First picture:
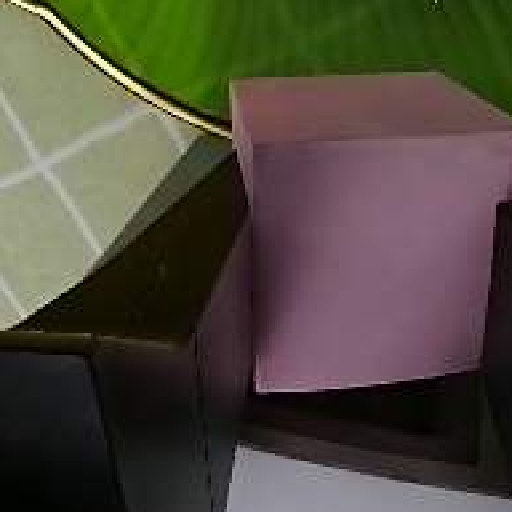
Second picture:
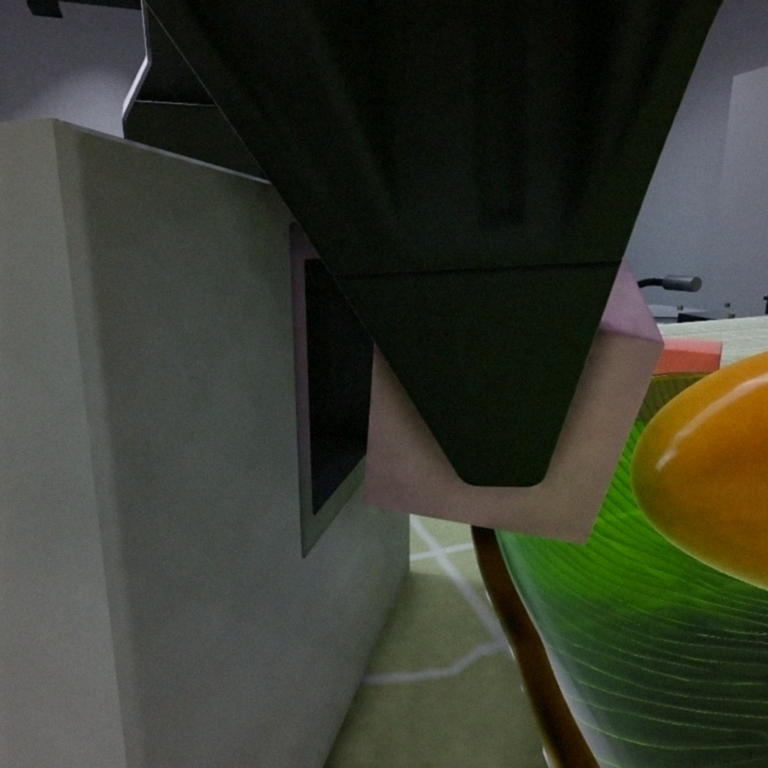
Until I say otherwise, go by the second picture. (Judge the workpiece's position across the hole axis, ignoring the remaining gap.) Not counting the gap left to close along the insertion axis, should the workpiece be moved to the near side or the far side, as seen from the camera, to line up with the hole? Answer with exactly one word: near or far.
far
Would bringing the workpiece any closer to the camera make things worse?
Yes
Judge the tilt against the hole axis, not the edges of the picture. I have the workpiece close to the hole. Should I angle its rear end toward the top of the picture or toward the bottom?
Top
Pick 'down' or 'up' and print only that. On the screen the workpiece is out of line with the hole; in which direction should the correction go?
down
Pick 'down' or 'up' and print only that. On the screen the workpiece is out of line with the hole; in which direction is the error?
up
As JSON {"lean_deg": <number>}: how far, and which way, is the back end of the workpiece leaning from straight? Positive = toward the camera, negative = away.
{"lean_deg": -9}
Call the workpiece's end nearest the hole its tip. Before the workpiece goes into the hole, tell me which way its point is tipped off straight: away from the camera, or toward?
Toward
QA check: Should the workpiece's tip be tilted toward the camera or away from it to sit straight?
The tip should be tilted 9° away from the camera.
